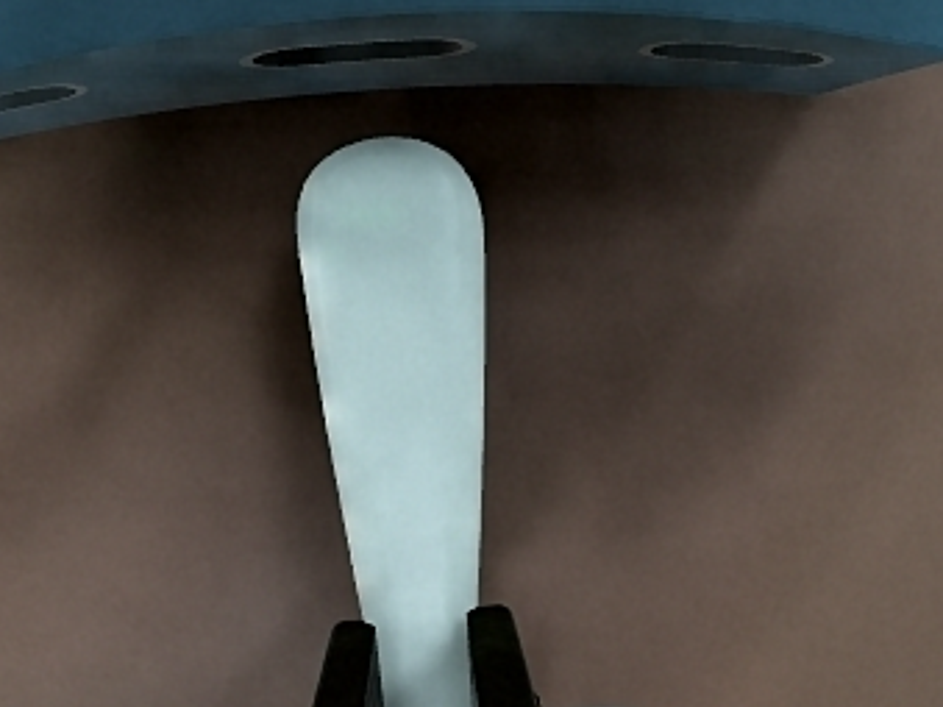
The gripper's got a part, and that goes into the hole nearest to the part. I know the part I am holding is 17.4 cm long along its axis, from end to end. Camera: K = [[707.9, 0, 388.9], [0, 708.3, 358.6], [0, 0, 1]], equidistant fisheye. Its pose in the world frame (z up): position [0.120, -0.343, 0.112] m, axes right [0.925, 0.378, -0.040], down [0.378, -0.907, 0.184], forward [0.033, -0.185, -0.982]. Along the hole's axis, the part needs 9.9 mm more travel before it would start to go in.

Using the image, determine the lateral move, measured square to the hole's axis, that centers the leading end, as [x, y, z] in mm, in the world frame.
[-1.8, -0.9, 8.7]

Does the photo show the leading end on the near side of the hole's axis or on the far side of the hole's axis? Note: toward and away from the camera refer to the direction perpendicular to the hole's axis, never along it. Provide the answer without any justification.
Far side

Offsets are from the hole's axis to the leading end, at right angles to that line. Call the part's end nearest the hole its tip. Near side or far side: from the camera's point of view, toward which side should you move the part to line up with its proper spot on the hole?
Near side

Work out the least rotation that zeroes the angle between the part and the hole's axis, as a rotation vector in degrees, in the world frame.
[9, 4, -2]

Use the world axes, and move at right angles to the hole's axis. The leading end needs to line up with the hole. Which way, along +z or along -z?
+z

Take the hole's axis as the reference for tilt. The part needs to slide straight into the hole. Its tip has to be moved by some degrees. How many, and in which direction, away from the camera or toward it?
10 degrees, toward the camera.

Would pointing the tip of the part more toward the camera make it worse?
No

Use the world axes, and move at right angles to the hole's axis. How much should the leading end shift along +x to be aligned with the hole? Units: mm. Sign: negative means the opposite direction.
-1.8

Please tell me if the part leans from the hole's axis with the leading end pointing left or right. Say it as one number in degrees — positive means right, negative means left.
-1

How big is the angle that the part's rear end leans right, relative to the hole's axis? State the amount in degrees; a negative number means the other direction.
1

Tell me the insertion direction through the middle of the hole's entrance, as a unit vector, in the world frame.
[-0.43, 0.90, 0.00]
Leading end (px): [382, 138]
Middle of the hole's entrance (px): [357, 52]
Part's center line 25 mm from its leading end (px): [396, 326]
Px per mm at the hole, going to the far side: 2.0
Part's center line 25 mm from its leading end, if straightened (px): [393, 324]
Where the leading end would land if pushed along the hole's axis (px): [377, 67]
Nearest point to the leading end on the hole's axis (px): [361, 130]
